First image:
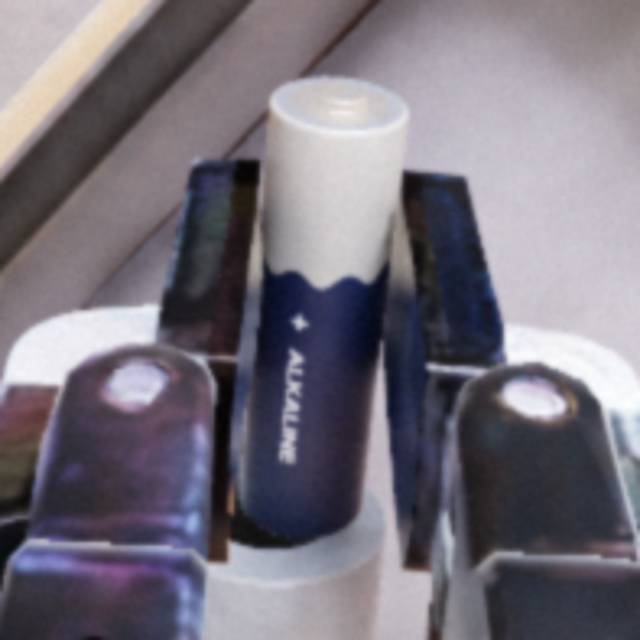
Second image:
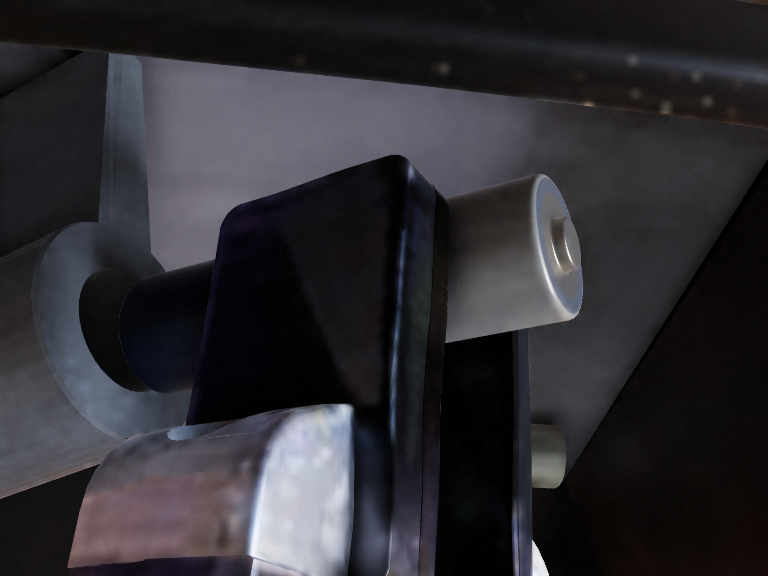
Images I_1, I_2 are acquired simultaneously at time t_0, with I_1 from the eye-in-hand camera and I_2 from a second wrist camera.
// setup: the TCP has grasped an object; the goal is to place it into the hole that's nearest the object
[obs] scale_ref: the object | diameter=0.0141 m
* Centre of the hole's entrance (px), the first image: (268, 512)
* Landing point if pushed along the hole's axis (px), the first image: (299, 513)
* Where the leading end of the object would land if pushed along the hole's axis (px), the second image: (147, 340)
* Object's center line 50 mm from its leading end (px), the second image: (568, 243)

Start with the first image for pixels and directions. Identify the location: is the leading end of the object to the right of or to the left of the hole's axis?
Right

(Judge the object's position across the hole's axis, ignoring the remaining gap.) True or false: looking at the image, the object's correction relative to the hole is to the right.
False
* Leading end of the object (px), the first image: (301, 498)
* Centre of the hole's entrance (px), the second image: (126, 329)

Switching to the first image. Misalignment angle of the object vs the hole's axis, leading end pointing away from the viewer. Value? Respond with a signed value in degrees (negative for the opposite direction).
10
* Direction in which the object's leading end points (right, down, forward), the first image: [-0.11, 0.92, 0.37]
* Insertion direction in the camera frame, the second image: [-0.87, 0.34, 0.35]
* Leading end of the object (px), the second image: (159, 335)
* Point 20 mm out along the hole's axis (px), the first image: (283, 348)
